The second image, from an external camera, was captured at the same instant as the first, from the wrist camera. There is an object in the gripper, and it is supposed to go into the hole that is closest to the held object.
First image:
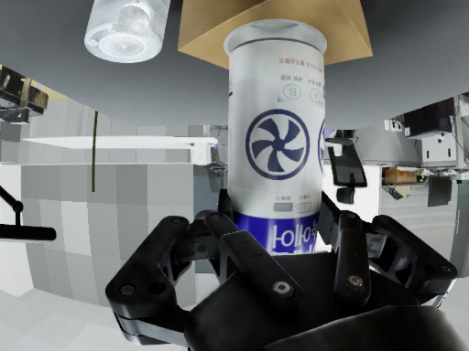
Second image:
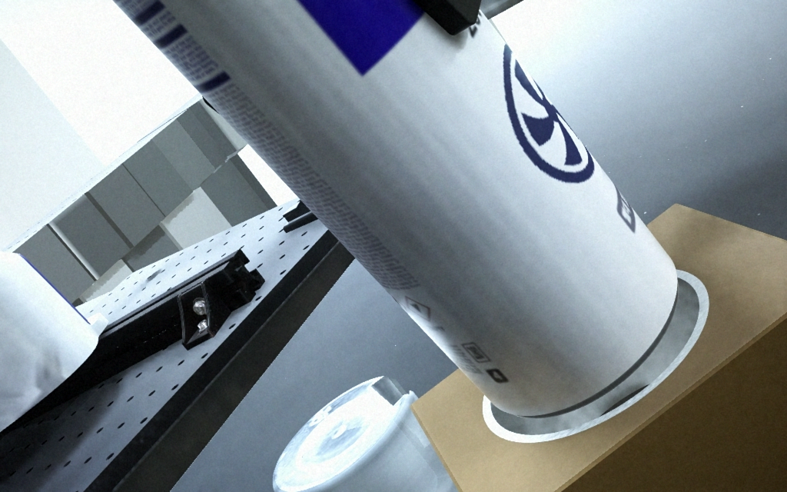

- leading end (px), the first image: (276, 54)
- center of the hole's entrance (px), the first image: (275, 48)
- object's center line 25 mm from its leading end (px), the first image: (276, 91)
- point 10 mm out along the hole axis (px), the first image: (276, 61)
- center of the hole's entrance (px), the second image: (589, 350)
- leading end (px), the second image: (580, 331)
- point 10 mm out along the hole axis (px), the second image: (570, 322)
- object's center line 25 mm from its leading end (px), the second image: (526, 268)
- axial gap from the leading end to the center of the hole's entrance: 6 mm
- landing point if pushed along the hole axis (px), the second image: (591, 347)
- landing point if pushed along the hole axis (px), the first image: (276, 47)

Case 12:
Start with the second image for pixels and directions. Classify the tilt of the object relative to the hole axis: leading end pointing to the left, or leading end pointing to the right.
right

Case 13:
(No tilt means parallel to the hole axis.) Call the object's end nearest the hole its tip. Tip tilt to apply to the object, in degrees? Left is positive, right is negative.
+5°

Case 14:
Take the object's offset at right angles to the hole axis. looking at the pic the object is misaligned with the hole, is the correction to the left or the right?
to the left

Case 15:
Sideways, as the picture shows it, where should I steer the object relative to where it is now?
Further left

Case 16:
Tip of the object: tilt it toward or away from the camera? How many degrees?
Toward, 6°

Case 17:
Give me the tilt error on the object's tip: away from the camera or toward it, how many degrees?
Away from the camera, 6°

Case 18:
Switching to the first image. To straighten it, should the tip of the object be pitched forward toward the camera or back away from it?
The tip should be pitched back away from the camera.

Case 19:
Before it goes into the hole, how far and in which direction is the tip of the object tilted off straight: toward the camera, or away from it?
8° toward the camera
